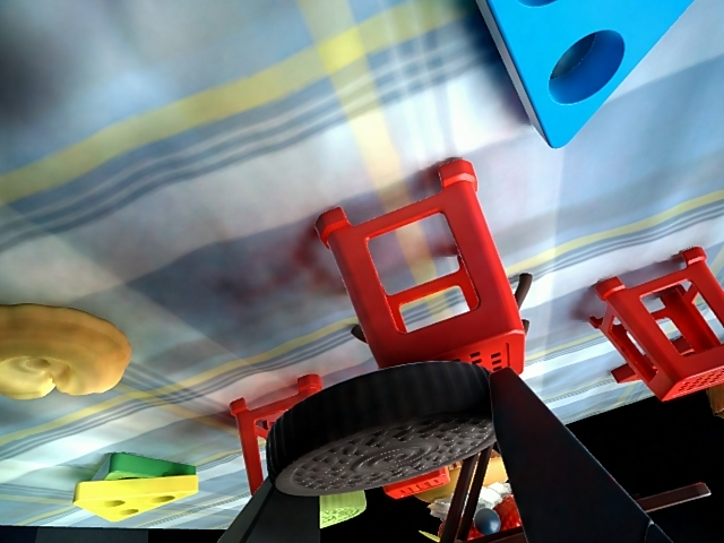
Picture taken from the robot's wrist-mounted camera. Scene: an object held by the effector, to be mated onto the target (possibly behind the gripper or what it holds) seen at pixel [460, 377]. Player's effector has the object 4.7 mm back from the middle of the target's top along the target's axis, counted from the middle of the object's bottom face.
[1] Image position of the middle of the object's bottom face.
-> (384, 414)
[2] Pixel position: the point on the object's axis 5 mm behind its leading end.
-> (390, 440)
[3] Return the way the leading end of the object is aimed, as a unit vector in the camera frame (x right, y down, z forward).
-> [-0.22, -0.78, 0.59]
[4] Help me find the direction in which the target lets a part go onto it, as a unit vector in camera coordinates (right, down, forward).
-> [-0.22, -0.78, 0.58]
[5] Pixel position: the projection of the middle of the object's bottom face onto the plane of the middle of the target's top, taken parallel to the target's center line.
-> (378, 391)
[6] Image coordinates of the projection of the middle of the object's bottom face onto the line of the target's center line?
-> (468, 398)
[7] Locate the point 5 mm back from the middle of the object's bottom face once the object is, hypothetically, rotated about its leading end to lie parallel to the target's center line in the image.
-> (390, 440)
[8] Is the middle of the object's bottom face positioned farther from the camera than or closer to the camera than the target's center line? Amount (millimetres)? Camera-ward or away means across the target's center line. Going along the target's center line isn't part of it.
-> Closer, 6 mm
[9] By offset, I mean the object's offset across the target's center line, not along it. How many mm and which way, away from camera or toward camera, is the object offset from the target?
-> 6 mm toward the camera.
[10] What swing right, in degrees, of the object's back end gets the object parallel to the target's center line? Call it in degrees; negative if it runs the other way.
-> 0.1
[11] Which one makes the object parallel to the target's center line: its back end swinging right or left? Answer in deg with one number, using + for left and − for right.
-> -0.1
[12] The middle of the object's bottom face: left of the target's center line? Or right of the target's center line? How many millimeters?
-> Left, 17 mm
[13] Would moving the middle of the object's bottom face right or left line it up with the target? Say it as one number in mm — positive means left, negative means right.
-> -17
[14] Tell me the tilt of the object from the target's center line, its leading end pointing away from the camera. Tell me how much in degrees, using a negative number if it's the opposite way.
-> 0.8
